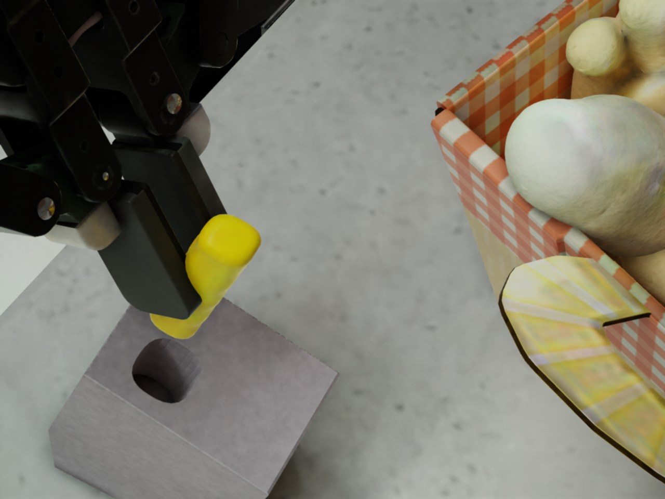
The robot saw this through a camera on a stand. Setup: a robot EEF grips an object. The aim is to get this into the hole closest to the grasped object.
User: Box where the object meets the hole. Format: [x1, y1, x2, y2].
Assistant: [50, 240, 280, 470]
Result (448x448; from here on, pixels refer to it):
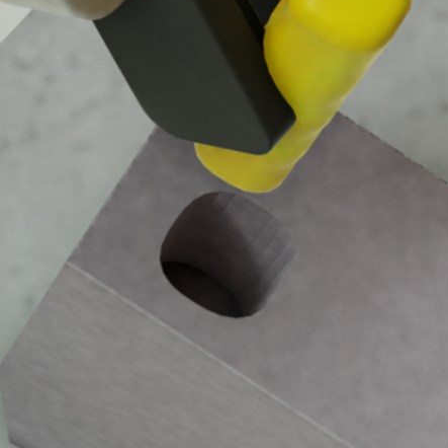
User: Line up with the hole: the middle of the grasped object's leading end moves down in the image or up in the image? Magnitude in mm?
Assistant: Down, 4.3 mm
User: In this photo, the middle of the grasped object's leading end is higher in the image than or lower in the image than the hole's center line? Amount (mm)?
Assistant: Higher, 4.3 mm
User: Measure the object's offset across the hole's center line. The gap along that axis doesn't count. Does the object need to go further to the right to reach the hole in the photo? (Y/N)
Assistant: Y
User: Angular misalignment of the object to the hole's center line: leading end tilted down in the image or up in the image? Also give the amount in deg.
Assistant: Up, 1.0°
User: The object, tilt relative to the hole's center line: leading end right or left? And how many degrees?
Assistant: Right, 0.5°
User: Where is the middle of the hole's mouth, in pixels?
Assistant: x=228, y=255
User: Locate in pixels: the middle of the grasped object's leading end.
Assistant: x=245, y=149
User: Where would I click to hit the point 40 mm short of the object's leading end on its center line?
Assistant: x=327, y=32
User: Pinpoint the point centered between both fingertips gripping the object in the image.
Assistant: x=265, y=80
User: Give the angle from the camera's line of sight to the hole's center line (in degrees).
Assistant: 24.4°
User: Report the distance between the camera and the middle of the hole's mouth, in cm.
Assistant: 57.1 cm
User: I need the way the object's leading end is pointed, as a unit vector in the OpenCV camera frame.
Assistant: [-0.30, 0.37, 0.88]
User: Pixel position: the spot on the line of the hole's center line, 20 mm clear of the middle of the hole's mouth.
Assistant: x=267, y=201
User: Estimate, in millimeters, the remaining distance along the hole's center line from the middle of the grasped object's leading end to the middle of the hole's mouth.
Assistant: 25.9 mm
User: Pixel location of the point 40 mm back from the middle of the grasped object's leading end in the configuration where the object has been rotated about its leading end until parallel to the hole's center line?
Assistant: x=330, y=26
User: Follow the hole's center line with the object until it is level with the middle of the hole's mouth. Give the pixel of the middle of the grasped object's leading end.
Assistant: x=195, y=220
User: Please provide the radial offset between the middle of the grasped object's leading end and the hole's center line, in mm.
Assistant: 6.2 mm
